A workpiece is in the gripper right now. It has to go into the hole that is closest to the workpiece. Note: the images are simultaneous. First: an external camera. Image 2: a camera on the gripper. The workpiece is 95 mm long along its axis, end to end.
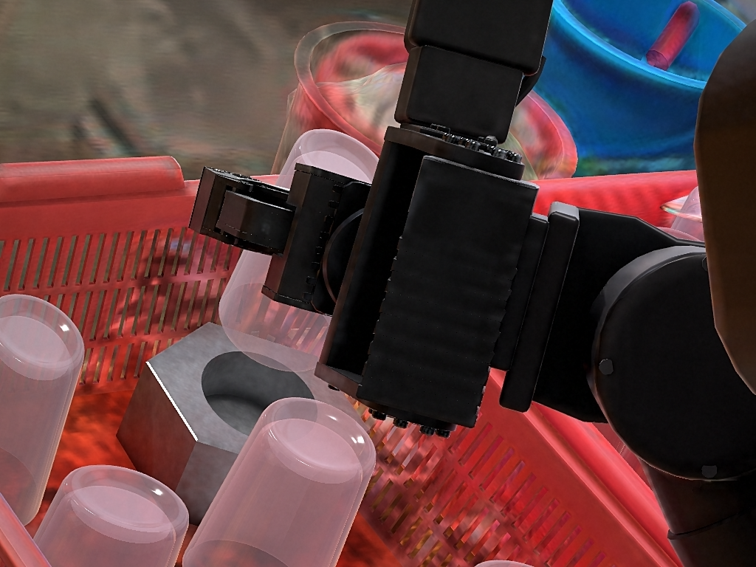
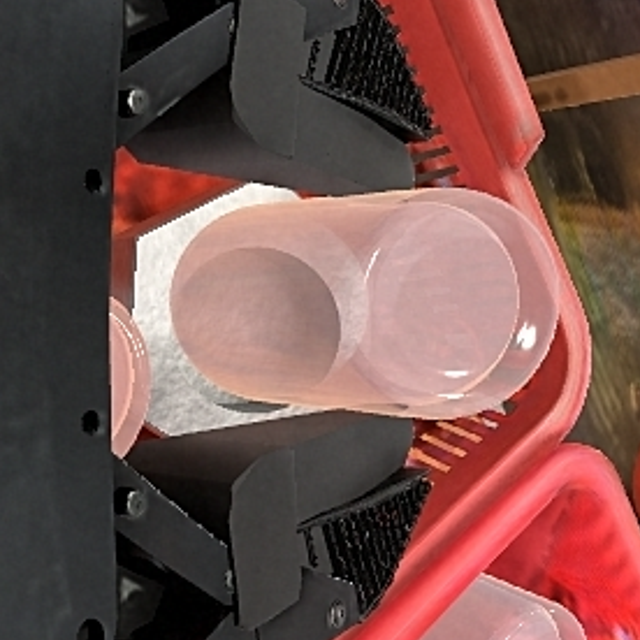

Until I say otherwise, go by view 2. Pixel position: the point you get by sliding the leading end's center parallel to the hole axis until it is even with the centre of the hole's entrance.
(210, 298)

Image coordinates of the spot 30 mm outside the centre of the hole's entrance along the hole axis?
(297, 335)

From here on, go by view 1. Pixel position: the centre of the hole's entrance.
(259, 396)

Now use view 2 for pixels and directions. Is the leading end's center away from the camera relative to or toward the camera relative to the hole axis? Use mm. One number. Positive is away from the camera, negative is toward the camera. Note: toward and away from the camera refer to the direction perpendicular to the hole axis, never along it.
-20.1

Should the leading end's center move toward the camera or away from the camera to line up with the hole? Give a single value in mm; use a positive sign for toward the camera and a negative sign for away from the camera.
-20.1

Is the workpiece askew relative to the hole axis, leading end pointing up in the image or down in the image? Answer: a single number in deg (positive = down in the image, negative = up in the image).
0

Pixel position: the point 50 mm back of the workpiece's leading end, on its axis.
(359, 305)

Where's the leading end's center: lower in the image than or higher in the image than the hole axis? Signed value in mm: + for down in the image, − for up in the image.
-9.3

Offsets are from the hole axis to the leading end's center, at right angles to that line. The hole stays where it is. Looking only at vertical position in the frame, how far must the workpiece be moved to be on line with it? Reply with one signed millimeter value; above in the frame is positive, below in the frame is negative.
-9.3 mm

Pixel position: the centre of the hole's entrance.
(259, 330)

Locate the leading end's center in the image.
(275, 302)

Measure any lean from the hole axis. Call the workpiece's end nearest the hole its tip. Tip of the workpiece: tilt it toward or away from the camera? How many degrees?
Toward, 2°

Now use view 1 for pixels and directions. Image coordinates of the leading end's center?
(276, 326)

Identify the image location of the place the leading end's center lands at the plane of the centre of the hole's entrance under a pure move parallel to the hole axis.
(237, 414)

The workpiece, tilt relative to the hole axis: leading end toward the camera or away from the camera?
away

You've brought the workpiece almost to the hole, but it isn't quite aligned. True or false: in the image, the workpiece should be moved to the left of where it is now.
False

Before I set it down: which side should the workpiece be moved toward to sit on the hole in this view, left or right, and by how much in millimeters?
Right, 6.0 millimeters
